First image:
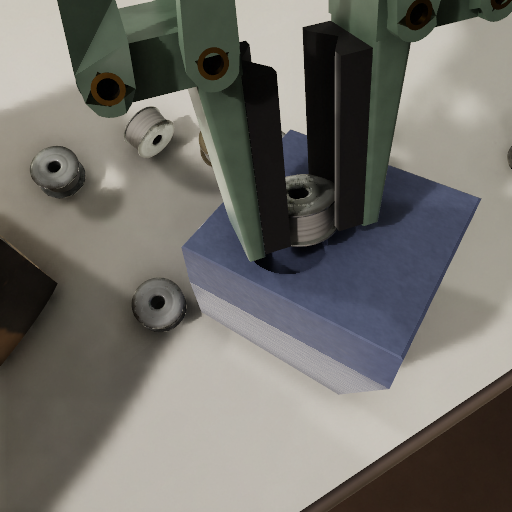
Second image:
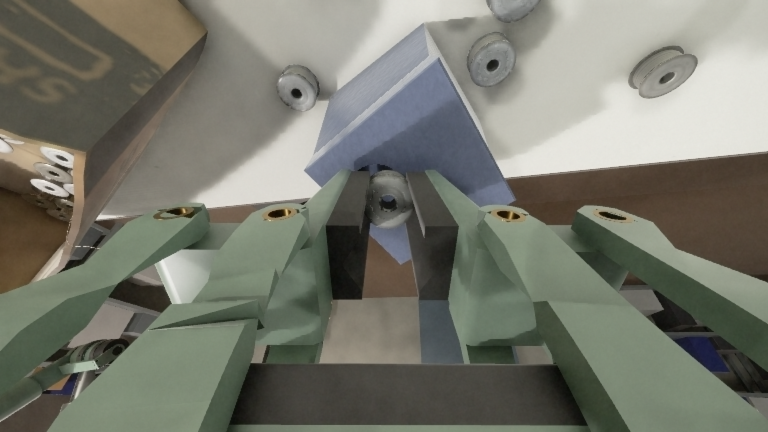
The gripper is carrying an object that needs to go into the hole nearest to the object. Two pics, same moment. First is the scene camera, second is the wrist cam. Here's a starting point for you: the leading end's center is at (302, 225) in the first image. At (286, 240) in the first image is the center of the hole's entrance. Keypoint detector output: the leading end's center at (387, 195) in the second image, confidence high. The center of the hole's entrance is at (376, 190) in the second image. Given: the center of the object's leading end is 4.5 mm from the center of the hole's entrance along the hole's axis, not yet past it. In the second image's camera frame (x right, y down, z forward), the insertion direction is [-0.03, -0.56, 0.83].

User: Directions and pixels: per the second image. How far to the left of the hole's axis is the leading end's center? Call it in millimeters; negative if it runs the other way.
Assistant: -5.0
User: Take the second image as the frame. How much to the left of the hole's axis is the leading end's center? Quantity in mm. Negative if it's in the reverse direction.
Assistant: -5.0
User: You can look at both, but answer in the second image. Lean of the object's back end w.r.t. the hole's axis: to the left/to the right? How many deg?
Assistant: left, 1°
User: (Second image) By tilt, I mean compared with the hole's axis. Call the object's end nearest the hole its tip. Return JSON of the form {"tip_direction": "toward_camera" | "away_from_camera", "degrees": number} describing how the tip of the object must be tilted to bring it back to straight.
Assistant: {"tip_direction": "toward_camera", "degrees": 14}
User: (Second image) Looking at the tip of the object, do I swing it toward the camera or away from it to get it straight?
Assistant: Toward
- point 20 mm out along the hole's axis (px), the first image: (287, 193)
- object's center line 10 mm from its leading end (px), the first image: (299, 197)
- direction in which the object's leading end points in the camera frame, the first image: [0.14, 0.77, 0.63]
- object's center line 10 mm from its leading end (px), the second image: (388, 201)
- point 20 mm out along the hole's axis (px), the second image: (376, 215)
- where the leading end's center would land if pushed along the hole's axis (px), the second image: (387, 190)
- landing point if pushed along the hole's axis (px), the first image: (301, 235)
